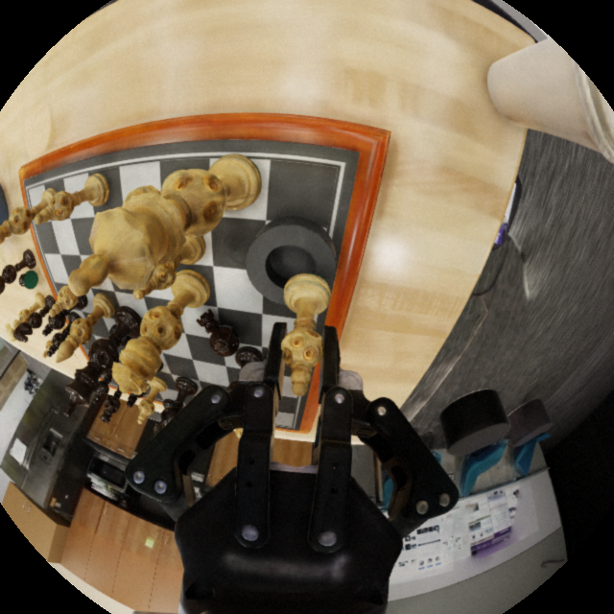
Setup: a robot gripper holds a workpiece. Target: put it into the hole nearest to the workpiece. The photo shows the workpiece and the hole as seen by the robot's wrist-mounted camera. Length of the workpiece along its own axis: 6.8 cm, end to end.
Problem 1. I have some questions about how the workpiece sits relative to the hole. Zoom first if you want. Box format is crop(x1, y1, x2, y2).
crop(200, 160, 420, 380)
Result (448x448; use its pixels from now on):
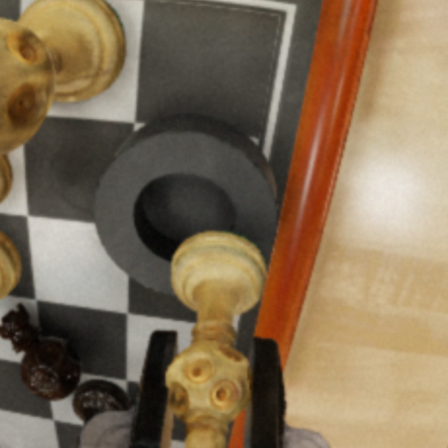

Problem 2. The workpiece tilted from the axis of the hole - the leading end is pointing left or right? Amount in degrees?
Left, 2°

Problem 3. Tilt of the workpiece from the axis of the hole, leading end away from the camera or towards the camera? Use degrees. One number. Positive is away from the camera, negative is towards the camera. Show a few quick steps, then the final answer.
If it were straight, the workpiece would be seen about 34° from end-on
It's seen about 42° from end-on
Its back end leans 42 - 34 = 8° away from the camera, so its leading end points towards the camera
Answer: -8

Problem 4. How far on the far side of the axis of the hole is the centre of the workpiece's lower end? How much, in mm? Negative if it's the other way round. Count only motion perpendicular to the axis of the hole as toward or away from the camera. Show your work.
Leading end at (218,266), hole at (184,221)
Gap along the axis ≈ 9.7 mm
Pushed straight in, it lands at (220,250)
Its miss has a component of 21.9 px away from the camera
Scale that way ≈ 2.75 px/mm
Offset = 21.9 / 2.75 = 8.0 mm
Answer: 8.0

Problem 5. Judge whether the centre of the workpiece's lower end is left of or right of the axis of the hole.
Right

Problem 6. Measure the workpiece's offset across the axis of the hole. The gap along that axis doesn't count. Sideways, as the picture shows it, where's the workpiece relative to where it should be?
Too far right

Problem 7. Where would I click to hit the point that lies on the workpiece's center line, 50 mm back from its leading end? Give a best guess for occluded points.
(207,409)

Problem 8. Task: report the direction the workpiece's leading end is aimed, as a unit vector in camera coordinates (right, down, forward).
[0.05, -0.72, 0.70]

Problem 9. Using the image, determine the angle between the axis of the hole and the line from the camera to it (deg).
29°
